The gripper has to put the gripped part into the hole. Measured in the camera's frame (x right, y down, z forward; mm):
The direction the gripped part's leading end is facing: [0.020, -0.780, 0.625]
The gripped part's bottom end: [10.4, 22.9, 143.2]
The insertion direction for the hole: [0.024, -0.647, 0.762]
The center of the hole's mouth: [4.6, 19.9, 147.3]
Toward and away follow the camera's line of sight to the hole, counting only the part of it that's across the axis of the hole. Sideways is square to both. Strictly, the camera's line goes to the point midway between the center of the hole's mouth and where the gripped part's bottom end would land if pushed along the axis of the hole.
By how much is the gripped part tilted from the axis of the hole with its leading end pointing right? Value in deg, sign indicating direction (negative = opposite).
0
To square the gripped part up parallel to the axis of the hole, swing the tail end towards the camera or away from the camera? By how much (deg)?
towards, 11°
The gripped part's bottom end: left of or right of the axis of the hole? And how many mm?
right, 6 mm
